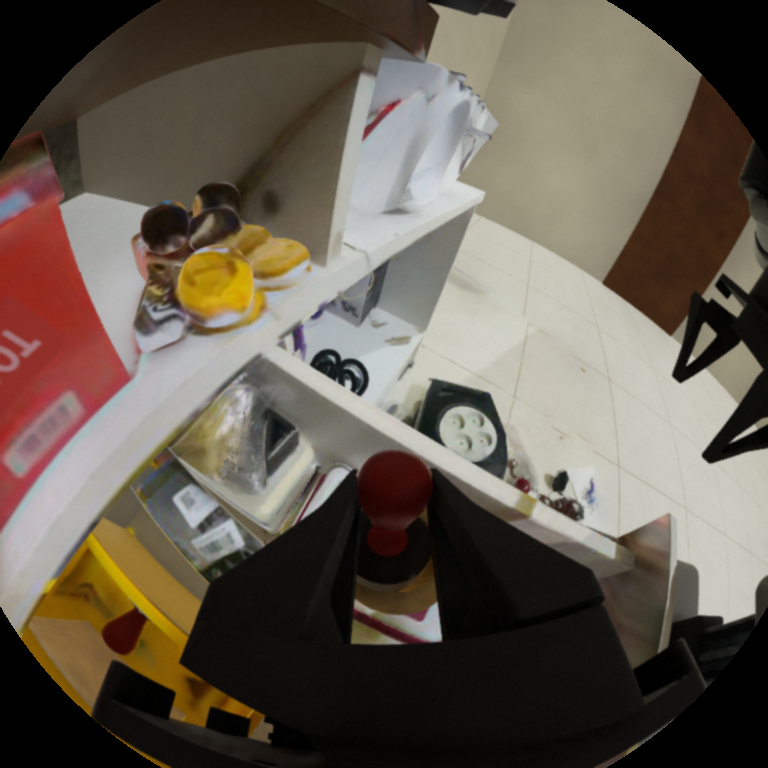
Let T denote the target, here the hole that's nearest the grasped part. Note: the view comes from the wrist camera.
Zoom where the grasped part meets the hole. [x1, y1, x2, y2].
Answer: [280, 440, 550, 710]
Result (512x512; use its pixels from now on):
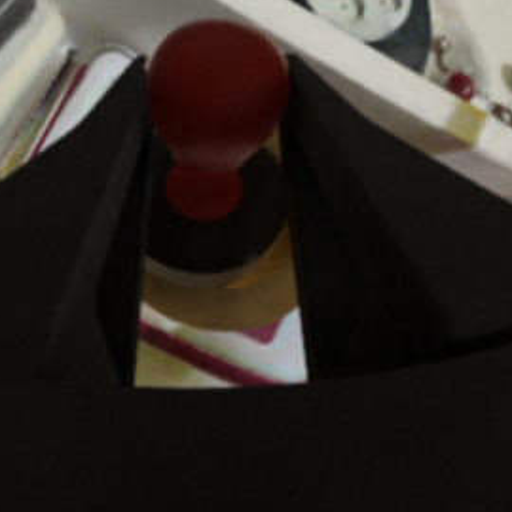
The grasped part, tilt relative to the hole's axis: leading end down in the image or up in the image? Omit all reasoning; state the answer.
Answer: Down
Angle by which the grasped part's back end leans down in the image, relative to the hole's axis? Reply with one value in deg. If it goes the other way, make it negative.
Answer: -14.4
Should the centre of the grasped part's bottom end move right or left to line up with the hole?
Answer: Right
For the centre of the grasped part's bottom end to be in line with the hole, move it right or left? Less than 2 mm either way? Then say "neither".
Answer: Right
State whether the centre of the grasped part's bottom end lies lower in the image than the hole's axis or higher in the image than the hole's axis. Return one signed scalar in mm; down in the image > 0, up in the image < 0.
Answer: 2.5
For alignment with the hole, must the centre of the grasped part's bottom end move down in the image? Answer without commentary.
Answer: No
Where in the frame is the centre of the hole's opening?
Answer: (228, 209)
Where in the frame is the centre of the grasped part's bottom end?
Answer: (200, 212)
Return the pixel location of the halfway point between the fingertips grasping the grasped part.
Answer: (216, 78)
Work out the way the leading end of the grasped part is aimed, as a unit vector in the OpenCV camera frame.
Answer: [-0.05, 0.82, 0.58]
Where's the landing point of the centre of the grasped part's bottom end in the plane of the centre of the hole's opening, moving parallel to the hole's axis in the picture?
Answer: (193, 217)
